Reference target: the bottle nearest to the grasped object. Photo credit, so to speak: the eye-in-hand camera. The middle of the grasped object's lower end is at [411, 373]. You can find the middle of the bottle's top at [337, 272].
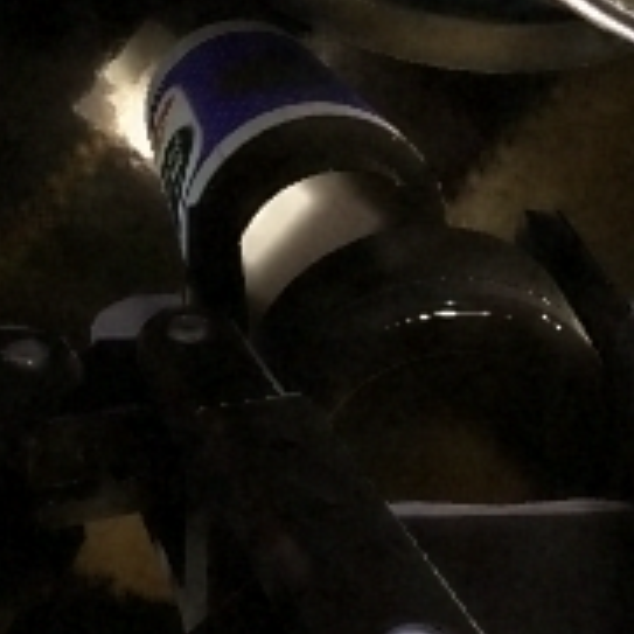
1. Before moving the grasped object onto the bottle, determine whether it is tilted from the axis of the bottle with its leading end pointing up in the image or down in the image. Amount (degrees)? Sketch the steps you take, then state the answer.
Leading end at [411, 373]
10 mm back along its center line: [426, 419]
If it were straight, that would be at [435, 411]
The difference has a component of 7.6 px down in the image
At about 7.06 px/mm, that's 7.6 / 7.06 = 1.1 mm
Its tail end leans asin(1.1 / 10) = 6° that way, so its leading end points up in the image
=> 6 degrees up

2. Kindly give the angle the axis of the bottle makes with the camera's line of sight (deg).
27

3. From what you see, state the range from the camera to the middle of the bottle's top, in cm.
17.4 cm

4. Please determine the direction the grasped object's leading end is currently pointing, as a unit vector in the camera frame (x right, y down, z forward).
[-0.04, -0.45, 0.89]

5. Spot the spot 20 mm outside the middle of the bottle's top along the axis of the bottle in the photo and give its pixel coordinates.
[371, 328]

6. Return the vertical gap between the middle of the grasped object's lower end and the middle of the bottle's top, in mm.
34.0

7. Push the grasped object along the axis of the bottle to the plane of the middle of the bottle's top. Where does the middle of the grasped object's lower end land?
[348, 271]

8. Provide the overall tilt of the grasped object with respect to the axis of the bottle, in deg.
9
